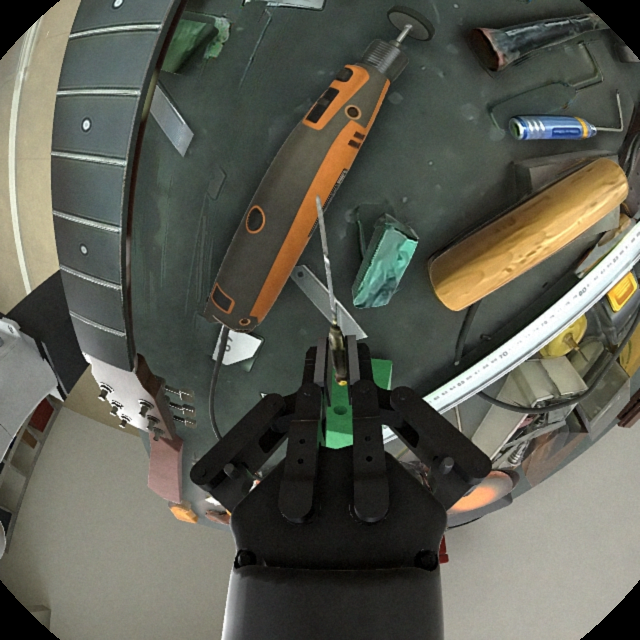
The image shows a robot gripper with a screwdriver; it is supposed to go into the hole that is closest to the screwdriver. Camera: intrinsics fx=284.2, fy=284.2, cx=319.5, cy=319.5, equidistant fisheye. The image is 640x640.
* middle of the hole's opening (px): (340, 410)
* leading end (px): (342, 382)
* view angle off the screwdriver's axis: 37°
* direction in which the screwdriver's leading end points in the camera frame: [0.13, 0.76, 0.64]
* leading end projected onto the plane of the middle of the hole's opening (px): (344, 409)
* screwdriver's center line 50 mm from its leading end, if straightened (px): (336, 323)
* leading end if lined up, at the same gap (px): (337, 382)
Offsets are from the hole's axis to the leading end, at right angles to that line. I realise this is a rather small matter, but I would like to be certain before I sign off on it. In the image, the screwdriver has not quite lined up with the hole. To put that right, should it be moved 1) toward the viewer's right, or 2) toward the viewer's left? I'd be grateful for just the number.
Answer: 2
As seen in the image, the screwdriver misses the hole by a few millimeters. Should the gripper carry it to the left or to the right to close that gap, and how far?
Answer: To the left, 3.5 mm
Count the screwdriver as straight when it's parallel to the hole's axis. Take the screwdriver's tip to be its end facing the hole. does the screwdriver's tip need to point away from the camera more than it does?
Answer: no
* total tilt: 4°
